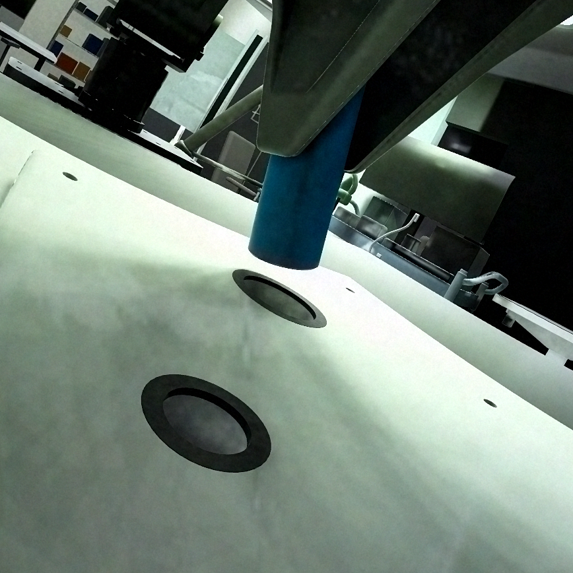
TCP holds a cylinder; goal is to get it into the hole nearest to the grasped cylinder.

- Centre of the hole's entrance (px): (280, 297)
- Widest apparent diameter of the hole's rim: 82 px
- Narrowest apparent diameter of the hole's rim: 23 px
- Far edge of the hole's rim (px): (284, 288)
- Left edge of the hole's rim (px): (244, 276)
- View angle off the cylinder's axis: 76 deg
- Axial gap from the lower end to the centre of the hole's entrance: 7 mm
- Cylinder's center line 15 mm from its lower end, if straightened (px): (316, 199)
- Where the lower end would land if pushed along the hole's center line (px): (268, 283)
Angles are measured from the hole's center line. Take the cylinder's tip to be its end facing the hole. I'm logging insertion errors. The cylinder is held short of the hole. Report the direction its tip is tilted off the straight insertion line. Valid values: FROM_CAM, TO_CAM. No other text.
FROM_CAM
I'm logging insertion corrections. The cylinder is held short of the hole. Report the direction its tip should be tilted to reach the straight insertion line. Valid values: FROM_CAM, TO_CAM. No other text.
TO_CAM
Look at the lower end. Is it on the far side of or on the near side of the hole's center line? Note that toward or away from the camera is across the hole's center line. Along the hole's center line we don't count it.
Far side
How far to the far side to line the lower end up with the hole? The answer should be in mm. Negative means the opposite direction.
-5
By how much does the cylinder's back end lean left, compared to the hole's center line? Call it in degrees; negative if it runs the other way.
14
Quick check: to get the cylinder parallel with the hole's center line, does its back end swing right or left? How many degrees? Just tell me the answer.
14 deg right
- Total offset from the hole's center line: 6 mm
